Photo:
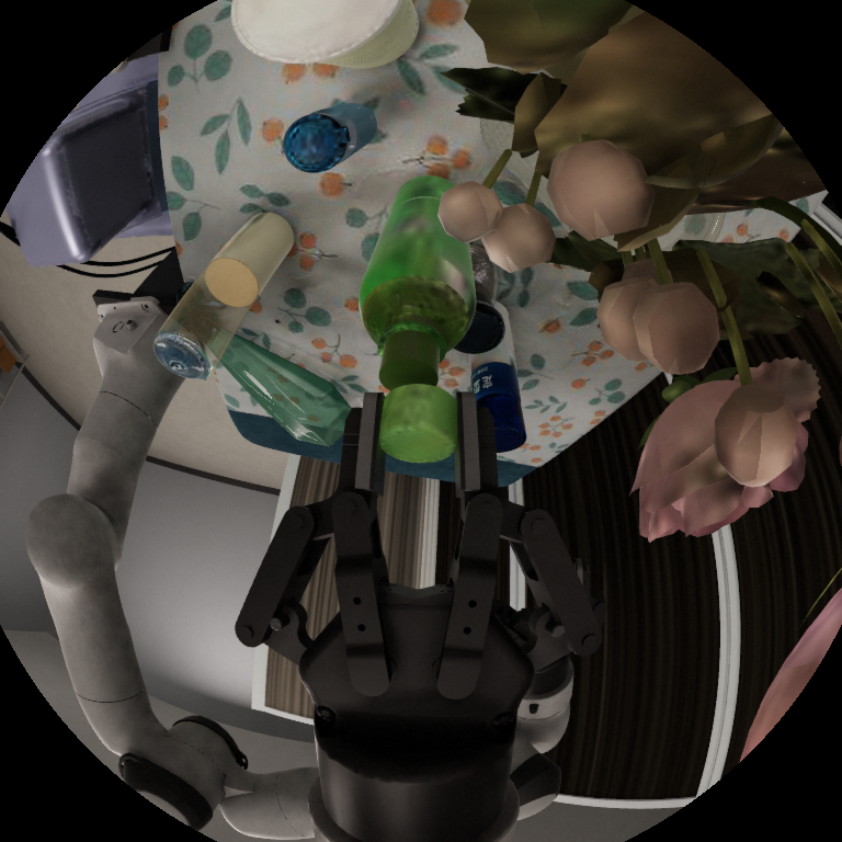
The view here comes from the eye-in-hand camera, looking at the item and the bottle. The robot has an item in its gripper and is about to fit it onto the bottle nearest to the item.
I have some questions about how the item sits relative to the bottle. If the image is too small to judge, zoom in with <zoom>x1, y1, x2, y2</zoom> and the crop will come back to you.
<zoom>340, 270, 530, 460</zoom>
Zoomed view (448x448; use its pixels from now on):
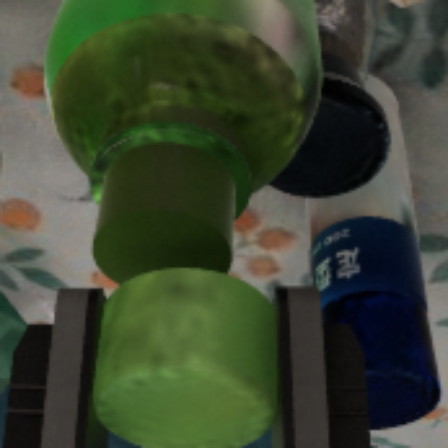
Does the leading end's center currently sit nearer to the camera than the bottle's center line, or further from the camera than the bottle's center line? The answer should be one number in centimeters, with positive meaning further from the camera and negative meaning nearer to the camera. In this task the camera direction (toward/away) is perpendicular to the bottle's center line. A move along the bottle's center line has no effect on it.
-0.50
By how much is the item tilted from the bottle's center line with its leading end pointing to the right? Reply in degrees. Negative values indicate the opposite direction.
0
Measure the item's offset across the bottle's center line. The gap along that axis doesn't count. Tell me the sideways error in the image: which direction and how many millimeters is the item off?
Right, 6.0 mm
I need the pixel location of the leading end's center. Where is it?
x=190, y=322
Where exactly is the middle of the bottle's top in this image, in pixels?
x=161, y=256
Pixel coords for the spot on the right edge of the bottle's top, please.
x=232, y=263
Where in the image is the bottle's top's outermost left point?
x=91, y=250
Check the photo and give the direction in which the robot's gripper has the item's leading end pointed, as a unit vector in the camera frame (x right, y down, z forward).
[0.06, -0.84, 0.54]
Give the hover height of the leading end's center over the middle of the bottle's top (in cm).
1.74
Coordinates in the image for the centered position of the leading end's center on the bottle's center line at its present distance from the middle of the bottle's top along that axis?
x=153, y=335
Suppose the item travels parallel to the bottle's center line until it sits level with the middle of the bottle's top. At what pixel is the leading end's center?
x=196, y=242
